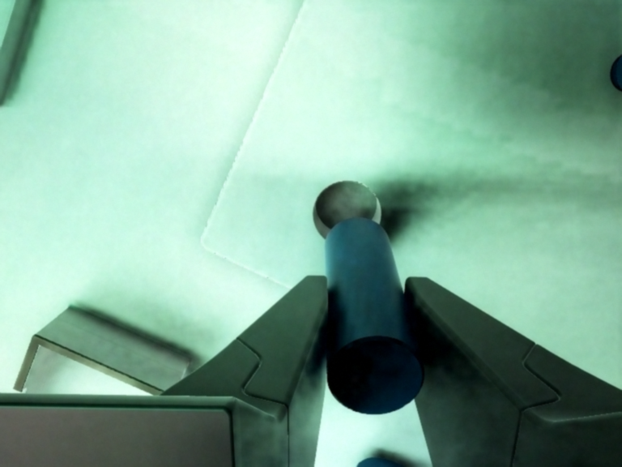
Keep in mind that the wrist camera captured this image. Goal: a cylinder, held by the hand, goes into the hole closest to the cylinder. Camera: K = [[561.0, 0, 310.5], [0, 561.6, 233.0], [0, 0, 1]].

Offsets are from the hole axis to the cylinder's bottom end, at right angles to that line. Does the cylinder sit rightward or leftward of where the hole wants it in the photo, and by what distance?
Rightward, 2.4 mm
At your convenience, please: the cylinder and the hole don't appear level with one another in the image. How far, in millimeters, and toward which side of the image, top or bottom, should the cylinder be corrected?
Toward the top, 6.4 mm
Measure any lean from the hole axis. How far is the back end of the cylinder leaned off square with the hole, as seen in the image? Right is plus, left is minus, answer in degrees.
2°
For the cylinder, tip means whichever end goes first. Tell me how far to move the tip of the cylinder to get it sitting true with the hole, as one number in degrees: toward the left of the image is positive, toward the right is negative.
-2°
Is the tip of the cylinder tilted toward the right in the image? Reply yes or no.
no
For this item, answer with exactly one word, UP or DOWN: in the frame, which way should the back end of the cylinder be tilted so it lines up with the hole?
UP
